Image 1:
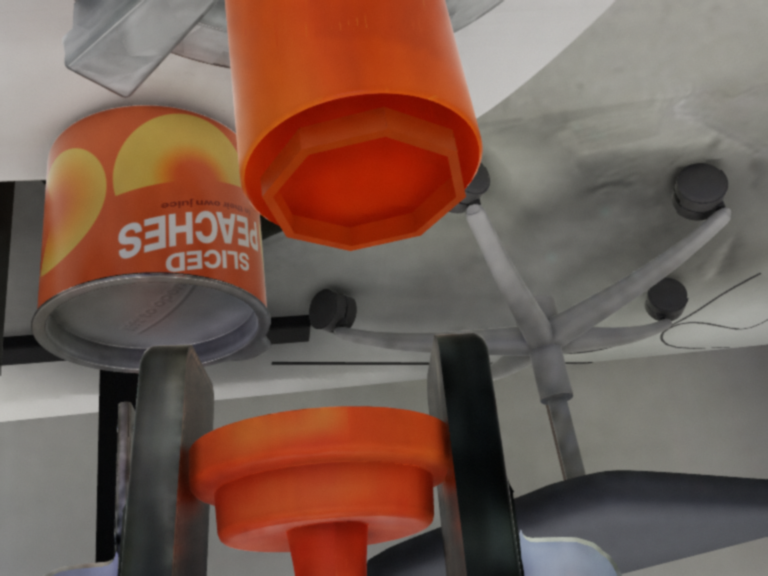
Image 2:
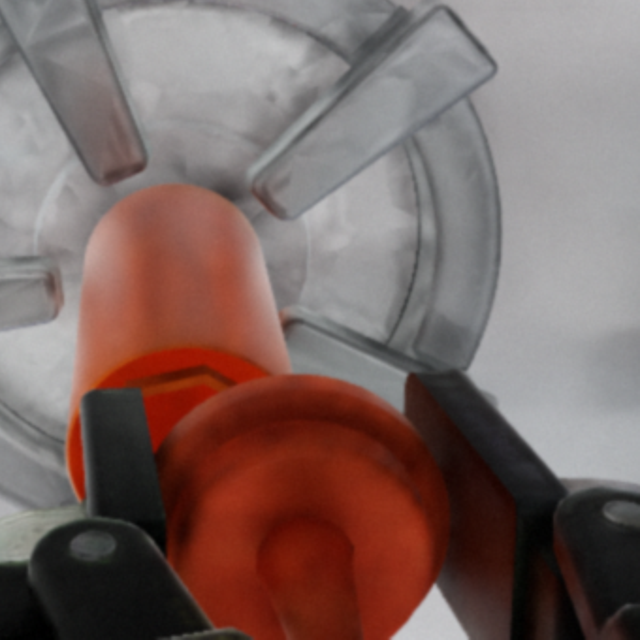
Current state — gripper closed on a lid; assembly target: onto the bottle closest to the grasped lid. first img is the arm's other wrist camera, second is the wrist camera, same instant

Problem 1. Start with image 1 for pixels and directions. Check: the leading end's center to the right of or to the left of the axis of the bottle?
left
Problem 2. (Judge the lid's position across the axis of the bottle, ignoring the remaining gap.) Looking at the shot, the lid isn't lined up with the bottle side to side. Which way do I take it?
Right
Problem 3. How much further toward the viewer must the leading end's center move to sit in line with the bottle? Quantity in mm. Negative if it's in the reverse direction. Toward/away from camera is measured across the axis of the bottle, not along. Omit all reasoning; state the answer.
+10.8
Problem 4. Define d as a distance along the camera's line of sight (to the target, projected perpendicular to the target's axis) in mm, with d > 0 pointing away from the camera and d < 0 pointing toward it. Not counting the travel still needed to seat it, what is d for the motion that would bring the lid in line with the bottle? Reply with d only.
-10.8
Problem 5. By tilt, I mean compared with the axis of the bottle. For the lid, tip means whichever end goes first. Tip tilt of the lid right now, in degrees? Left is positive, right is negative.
-3.4°
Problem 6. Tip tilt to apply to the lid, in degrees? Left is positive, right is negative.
+3.4°
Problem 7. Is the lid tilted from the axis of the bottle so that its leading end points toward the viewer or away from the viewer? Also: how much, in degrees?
toward, 2.7 degrees
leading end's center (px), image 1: (322, 443)
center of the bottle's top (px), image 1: (366, 197)
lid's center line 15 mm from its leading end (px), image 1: (327, 558)
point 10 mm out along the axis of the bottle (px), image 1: (376, 257)
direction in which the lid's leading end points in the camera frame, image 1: [-0.08, -0.90, 0.42]
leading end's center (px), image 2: (288, 511)
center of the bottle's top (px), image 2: (188, 469)
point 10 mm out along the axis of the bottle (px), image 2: (191, 504)
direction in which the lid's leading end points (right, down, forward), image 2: [0.00, -0.28, 0.96]
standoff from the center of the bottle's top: 31.7 mm
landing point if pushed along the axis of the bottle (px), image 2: (260, 397)
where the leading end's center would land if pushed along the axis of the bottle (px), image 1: (301, 244)
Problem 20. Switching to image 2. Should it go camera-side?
No.
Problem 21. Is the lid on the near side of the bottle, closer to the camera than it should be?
Yes
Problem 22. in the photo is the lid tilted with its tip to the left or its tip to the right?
left
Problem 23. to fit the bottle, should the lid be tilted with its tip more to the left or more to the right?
right
